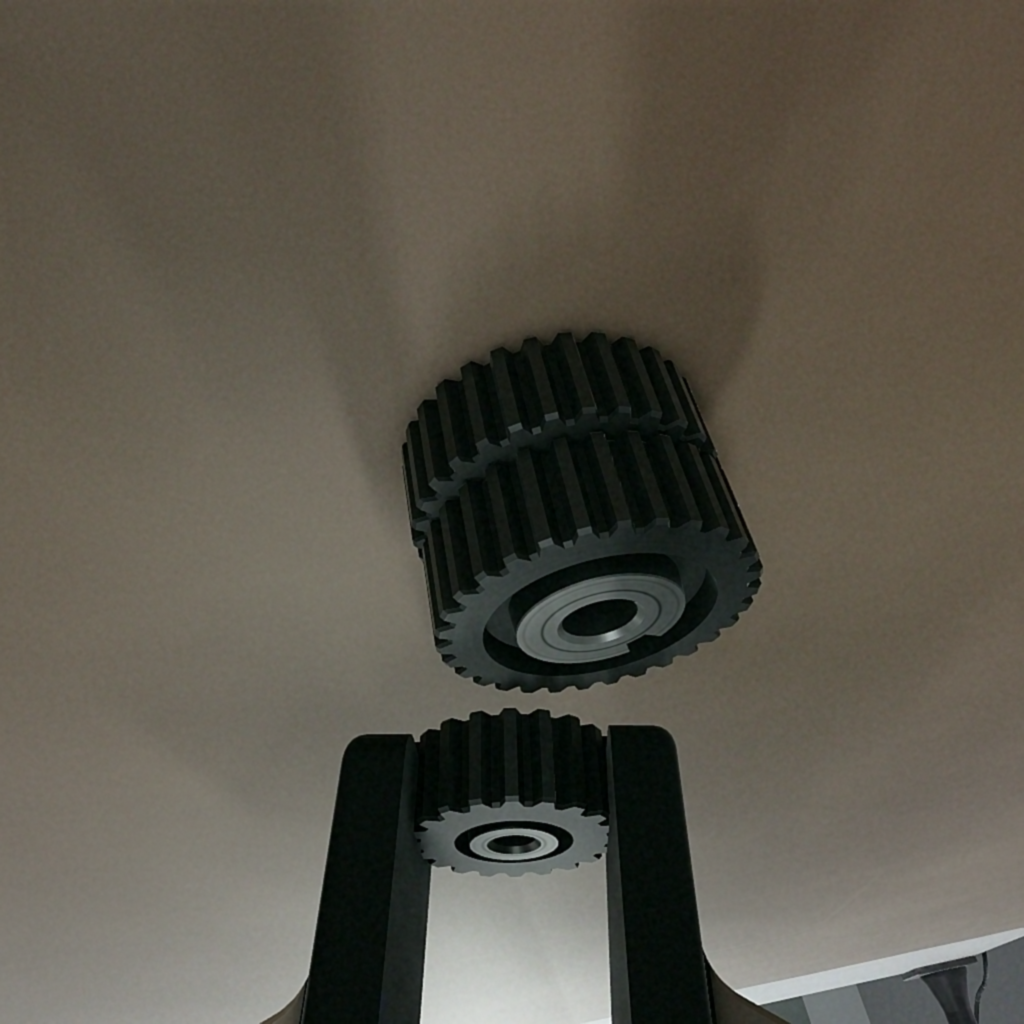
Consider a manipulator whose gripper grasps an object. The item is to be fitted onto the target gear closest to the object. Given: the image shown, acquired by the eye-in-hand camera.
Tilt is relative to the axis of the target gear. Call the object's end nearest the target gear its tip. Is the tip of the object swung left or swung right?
It's swung right.
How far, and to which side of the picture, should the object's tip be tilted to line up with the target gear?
8° to the left
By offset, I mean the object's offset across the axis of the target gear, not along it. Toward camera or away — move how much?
16.1 mm toward the camera.
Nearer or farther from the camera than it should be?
farther
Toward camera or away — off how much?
16.1 mm away from the camera.
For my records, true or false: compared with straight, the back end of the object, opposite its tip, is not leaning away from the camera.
True
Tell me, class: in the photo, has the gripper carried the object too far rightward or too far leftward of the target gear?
It has carried it too far leftward.
